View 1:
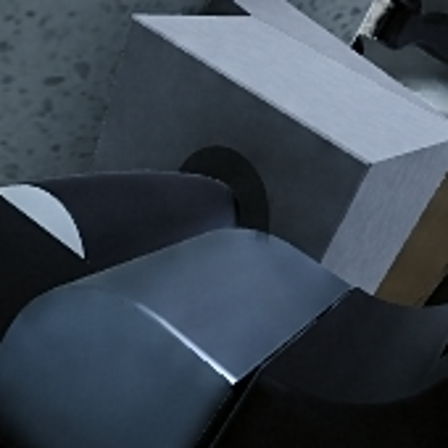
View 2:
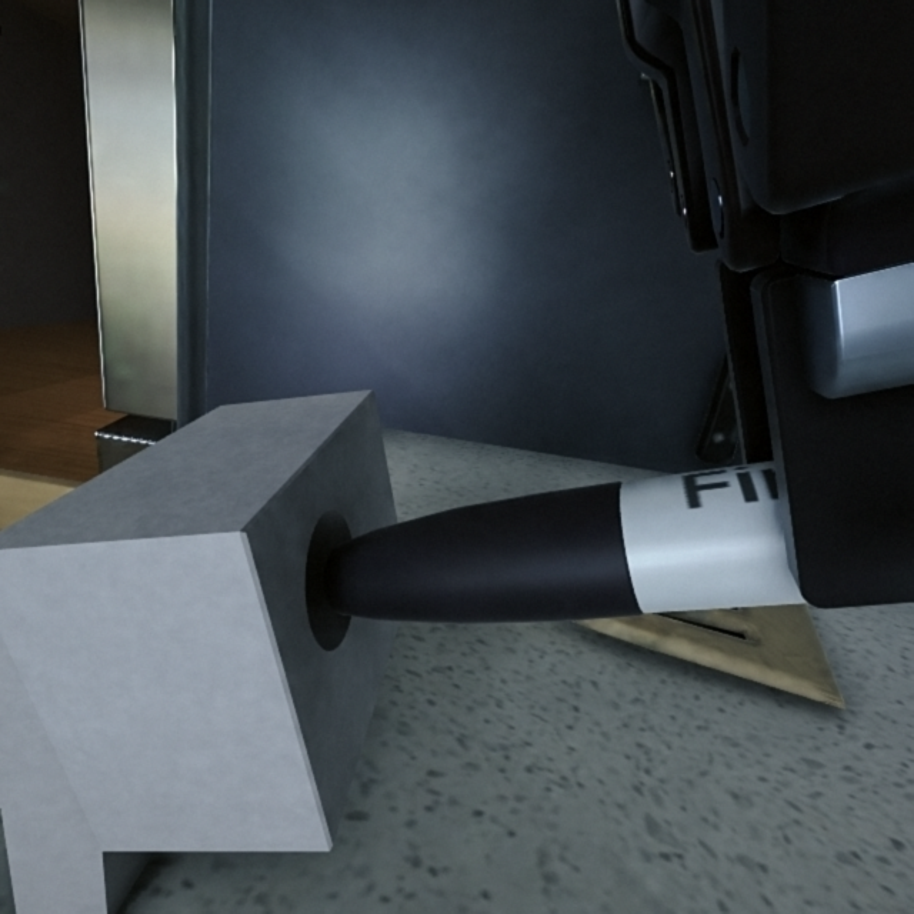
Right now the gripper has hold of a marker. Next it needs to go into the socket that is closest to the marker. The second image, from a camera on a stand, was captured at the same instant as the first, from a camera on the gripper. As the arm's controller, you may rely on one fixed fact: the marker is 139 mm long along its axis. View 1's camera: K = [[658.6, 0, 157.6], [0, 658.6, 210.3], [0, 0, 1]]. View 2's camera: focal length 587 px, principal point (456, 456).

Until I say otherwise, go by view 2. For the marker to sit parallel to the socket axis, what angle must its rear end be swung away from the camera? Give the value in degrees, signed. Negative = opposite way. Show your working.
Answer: If it were straight, the marker would be seen about 71° from end-on
It's seen about 57° from end-on
Its rear end leans 71 - 57 = 14° towards the camera, so its leading end points away from the camera
Final answer: 14

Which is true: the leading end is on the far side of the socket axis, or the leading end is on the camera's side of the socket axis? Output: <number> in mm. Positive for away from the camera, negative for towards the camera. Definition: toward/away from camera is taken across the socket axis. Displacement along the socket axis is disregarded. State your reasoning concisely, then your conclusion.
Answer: View 2: leading end at (343, 578), socket at (333, 577)
View 1: leading end at (210, 214), socket at (216, 214)
Let g be the gap along the axis, d the offset away from view 2's camera, and s the offset downward in view 2
s ≈ 0.3 mm
In view 2 it looks 1.7 mm out along the axis: 0.94 g + 0.34 d = 1.7
In view 1 it looks 1.1 mm out along the axis: 0.66 g + 0.73 d + 0.16 s = 1.1
Solving: g = 1.9 mm, d = -0.3 mm
Final answer: -0.3
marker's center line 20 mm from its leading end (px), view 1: (155, 229)
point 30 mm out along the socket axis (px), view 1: (98, 250)
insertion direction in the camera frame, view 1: [0.70, -0.19, 0.69]
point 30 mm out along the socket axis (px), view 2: (496, 567)
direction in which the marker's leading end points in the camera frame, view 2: [-0.92, 0.17, 0.35]
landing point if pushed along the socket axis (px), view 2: (333, 579)
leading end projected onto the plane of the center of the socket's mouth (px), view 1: (216, 212)
